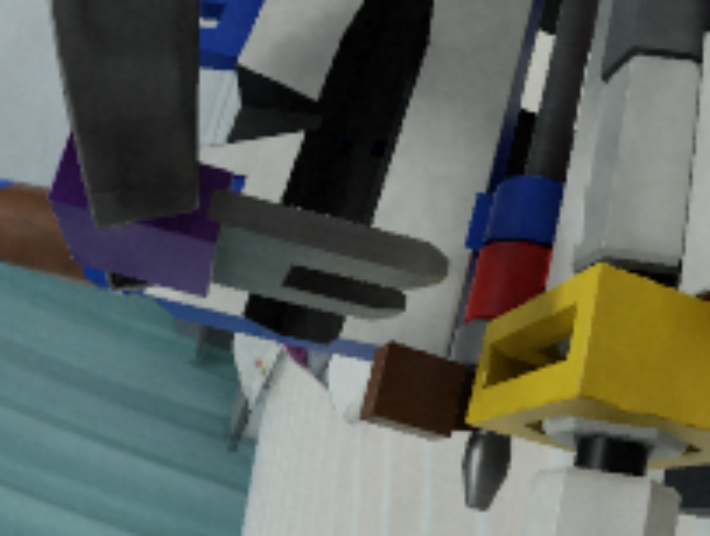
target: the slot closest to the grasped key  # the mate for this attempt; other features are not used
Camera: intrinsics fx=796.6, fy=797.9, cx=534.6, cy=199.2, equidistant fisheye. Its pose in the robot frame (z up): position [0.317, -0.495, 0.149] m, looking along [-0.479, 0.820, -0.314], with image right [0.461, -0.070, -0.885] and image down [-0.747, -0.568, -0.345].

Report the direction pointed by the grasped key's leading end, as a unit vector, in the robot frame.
[0.06, 0.08, -0.99]
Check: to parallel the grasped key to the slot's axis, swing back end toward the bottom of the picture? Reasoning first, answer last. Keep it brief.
Leading end at (421, 291)
30 mm back along its center line: (173, 229)
If it were straight, that would be at (181, 204)
The difference has a component of 26.6 px toward the bottom of the picture
At about 8.84 px/mm, that's 26.6 / 8.84 = 3.0 mm
Its back end leans asin(3.0 / 30) = 6° that way, so its leading end points toward the top of the picture
Answer: no
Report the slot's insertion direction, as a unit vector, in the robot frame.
[0.00, 0.00, -1.00]
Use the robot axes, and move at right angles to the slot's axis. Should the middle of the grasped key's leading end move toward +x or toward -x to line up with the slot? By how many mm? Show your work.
Move toward the bottom of the picture ≈ 2.9 mm, along [-0.76, -0.65, 0.00]
Move away from the viewer ≈ -2.5 mm, along [-0.65, 0.76, 0.00]
x: 2.9 × -0.76 + -2.5 × -0.65 = -0.6 mm
Answer: -x, 0.6 mm
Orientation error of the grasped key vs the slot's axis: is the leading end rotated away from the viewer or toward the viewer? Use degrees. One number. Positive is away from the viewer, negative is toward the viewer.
+1
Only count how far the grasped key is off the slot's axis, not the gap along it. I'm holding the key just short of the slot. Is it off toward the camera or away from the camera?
It's off away from the camera.
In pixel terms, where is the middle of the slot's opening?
(524, 350)
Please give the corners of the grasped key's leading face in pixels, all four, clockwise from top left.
(398, 301), (454, 254), (450, 278), (395, 321)
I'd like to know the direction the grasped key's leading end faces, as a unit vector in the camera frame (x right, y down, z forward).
[0.90, 0.25, 0.35]
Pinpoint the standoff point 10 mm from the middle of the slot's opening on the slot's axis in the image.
(448, 325)
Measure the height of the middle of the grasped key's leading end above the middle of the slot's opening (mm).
13.8 mm
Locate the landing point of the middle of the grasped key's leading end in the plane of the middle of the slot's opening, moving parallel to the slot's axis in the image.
(524, 326)
